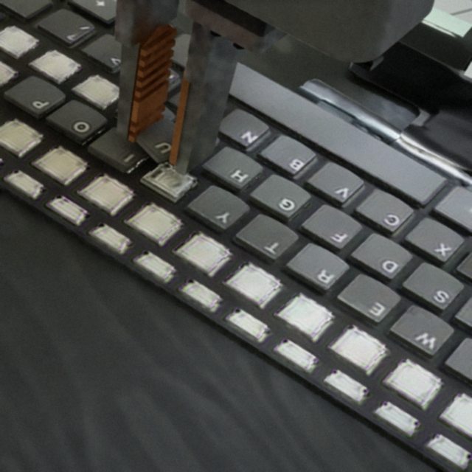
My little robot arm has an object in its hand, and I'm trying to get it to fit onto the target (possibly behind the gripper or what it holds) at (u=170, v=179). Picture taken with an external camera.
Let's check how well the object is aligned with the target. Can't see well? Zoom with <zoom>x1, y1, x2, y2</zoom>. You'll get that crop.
<zoom>120, 100, 250, 230</zoom>
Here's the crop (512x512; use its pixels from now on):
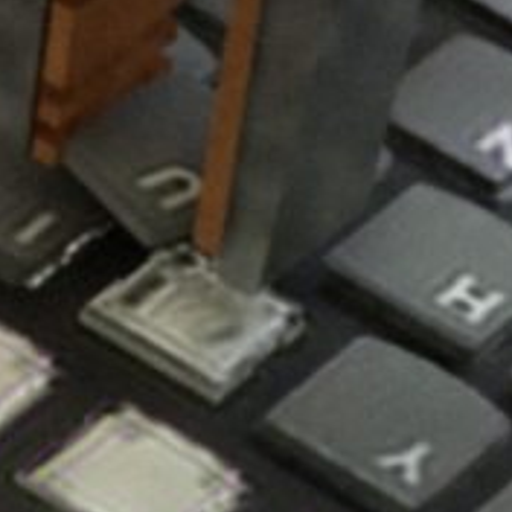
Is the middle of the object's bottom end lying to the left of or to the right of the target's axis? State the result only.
left
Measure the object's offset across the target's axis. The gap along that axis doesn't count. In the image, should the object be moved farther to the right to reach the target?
Yes
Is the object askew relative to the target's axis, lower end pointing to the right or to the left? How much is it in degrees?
right, 1 degree
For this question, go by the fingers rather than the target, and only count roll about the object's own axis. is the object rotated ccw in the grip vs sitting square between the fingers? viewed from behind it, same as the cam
no
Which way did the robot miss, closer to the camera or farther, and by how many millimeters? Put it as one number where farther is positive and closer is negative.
+8 mm
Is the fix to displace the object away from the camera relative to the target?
No
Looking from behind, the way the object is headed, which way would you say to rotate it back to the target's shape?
Counterclockwise.
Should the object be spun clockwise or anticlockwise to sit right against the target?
anticlockwise
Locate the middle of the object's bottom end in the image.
(170, 164)
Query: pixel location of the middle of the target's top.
(198, 311)
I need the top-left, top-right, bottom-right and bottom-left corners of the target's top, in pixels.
(80, 309), (179, 232), (314, 313), (217, 392)
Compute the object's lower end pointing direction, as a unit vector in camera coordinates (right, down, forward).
[-0.15, 0.72, 0.68]
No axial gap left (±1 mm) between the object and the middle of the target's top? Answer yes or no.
no
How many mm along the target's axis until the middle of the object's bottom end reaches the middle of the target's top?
8 mm
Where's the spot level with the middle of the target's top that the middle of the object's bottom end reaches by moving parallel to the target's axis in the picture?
(158, 237)
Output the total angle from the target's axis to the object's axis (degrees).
1 degree
